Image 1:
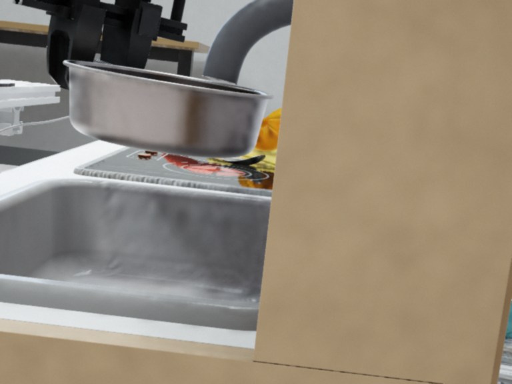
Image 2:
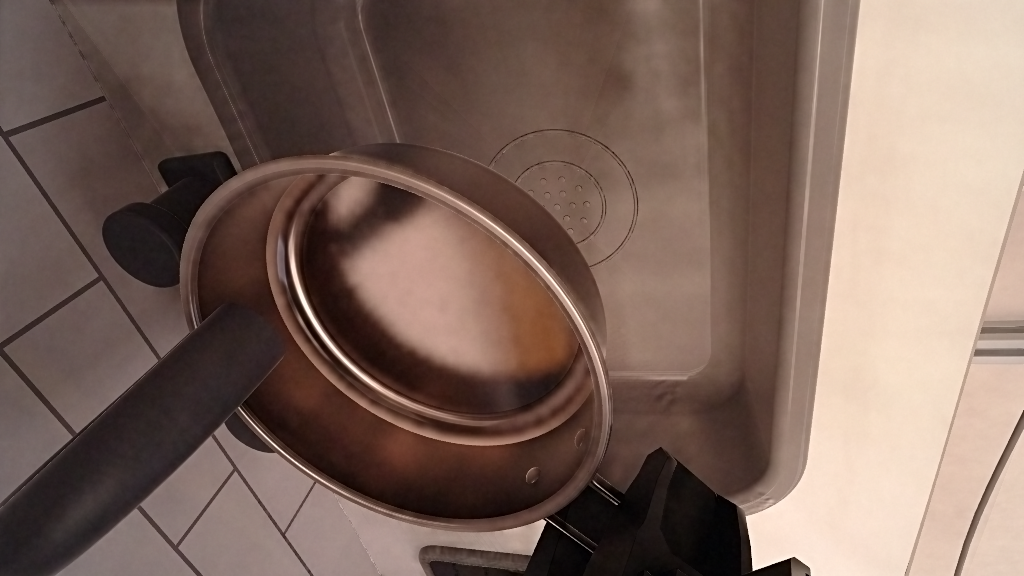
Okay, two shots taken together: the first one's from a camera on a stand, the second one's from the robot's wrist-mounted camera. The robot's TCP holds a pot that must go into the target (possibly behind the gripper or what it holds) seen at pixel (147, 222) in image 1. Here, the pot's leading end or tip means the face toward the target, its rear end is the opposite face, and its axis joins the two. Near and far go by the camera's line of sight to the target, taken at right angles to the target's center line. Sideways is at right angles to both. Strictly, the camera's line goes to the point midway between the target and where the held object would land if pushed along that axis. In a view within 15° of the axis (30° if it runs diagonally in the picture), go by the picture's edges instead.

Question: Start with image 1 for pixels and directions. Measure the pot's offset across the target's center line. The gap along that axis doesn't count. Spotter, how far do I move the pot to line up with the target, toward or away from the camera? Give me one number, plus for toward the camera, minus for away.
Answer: -27.9 mm
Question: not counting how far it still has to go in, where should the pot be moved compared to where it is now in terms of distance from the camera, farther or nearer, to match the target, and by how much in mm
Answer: farther, 27.9 mm
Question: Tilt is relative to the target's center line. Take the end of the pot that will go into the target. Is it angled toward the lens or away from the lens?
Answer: Away from the lens
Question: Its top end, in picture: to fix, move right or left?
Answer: left
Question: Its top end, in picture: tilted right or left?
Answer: right
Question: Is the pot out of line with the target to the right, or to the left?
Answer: right
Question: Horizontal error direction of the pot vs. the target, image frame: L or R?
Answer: R
